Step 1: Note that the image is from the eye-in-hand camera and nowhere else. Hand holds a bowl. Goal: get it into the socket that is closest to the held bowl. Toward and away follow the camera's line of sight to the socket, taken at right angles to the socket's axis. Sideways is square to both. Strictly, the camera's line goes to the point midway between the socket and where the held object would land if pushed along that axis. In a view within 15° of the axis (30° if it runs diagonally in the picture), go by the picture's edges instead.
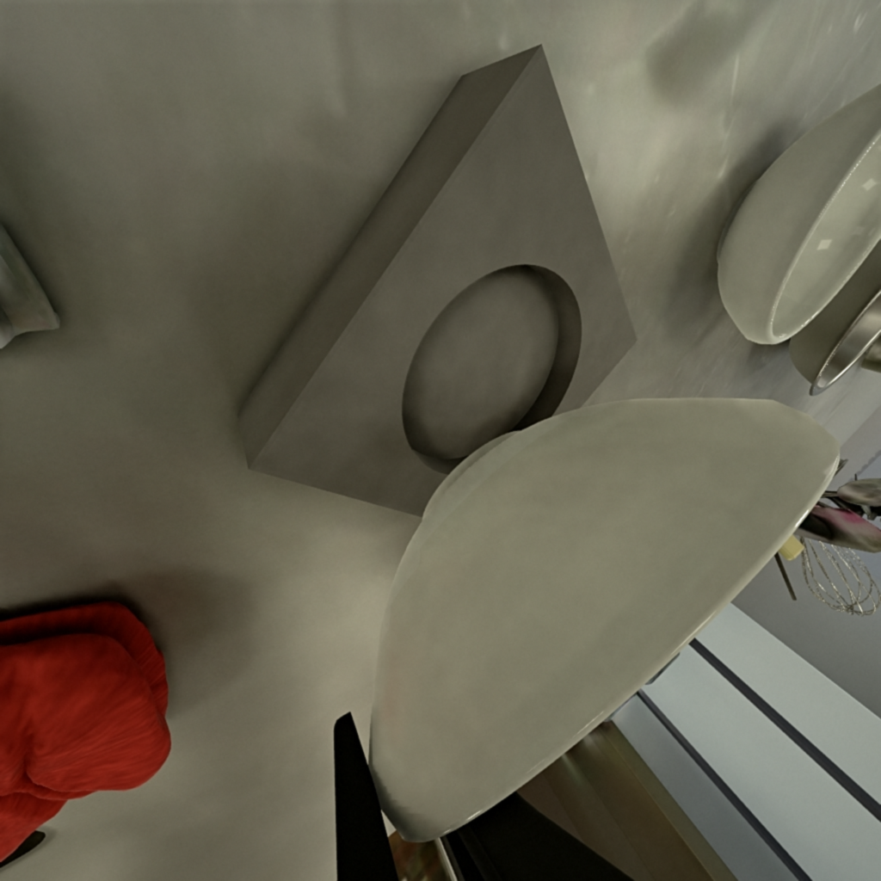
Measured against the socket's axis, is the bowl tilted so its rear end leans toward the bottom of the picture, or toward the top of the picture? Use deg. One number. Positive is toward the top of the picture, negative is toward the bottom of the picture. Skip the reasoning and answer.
-3
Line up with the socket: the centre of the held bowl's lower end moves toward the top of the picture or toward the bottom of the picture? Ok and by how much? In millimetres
31.6 mm up
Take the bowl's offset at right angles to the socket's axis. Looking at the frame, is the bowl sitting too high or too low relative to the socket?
Too low
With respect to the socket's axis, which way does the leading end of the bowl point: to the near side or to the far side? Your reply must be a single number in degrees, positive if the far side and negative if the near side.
-11
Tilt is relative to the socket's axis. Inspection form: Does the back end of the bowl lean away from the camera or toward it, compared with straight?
The back end leans 11° away from the camera.
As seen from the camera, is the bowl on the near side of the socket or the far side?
near
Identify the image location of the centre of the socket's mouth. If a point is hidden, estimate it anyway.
(501, 386)
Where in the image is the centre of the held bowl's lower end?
(482, 487)
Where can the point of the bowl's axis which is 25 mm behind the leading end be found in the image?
(536, 546)
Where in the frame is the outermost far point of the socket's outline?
(541, 430)
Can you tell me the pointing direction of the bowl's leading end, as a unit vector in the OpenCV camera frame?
[-0.57, -0.63, 0.53]
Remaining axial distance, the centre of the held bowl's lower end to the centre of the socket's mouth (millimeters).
24.0 mm
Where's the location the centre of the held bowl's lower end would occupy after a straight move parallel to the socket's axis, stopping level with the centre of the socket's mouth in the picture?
(444, 448)
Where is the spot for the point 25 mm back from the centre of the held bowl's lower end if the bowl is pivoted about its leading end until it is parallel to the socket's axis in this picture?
(534, 541)
